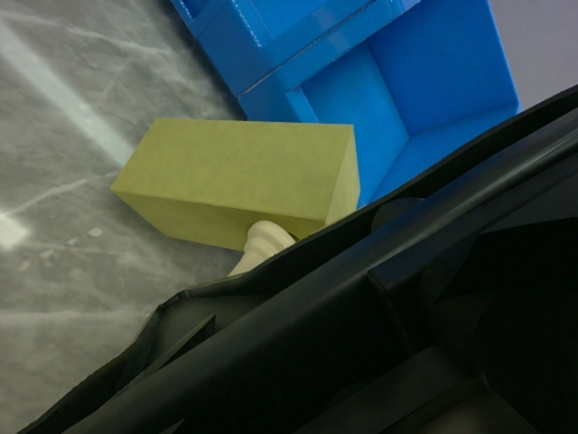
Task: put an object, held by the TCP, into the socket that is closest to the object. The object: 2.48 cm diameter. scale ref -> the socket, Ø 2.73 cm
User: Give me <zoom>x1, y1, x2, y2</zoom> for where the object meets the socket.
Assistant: <zoom>210, 160, 360, 310</zoom>
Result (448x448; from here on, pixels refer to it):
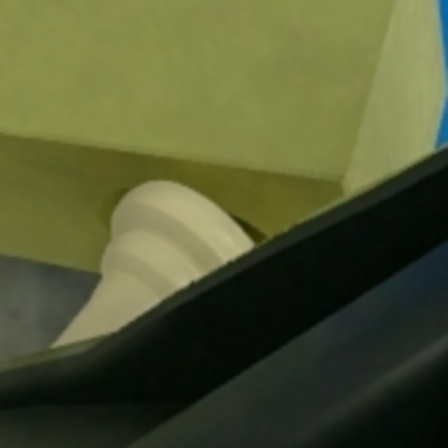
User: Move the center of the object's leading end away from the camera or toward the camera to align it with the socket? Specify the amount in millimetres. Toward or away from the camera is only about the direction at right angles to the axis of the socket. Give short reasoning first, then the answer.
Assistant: Leading end at (205, 258), socket at (189, 240)
Gap along the axis ≈ 6.4 mm
Pushed straight in, it lands at (221, 214)
Its miss has a component of 34.8 px toward the camera
Scale that way ≈ 2.91 px/mm
Offset = 34.8 / 2.91 = 12.0 mm
So: away, 12.0 mm
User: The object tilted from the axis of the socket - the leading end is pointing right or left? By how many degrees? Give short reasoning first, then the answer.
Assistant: Leading end at (205, 258)
10 mm back along its center line: (150, 310)
If it were straight, that would be at (180, 333)
The difference has a component of 35.7 px left
At about 8.44 px/mm, that's 35.7 / 8.44 = 4.2 mm
Its back end leans asin(4.2 / 10) = 25° that way, so its leading end points right
So: right, 25°
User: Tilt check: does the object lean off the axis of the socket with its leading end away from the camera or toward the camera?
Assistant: away
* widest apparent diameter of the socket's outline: 200 px
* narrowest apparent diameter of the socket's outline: 74 px
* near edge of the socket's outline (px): (202, 201)
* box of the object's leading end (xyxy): [133, 176, 284, 335]
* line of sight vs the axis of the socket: 69°
